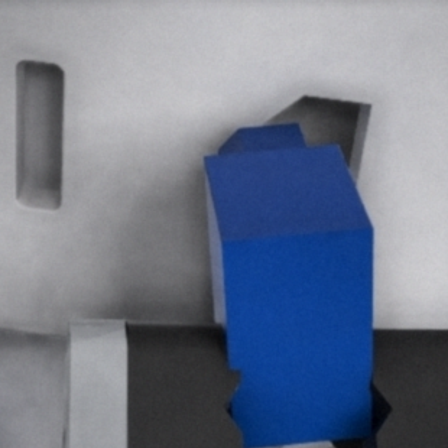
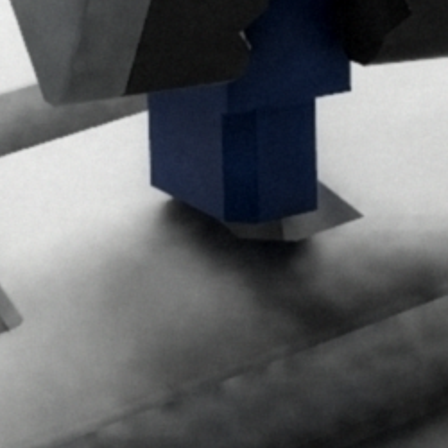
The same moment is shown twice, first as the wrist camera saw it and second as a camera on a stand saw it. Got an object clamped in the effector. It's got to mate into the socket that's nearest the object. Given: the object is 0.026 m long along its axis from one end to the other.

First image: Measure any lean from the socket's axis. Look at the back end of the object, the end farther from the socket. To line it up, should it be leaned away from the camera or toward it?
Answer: Away
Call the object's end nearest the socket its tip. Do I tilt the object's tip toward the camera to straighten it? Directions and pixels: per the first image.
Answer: Yes.
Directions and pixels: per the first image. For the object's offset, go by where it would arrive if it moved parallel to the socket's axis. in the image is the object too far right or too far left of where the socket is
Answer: too far left
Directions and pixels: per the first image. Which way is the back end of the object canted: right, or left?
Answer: It's canted right.
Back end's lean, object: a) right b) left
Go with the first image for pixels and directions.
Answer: a
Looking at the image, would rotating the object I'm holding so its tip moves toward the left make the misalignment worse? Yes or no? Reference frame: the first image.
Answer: Yes
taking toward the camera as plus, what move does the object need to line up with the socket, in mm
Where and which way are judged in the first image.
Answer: +1.6 mm
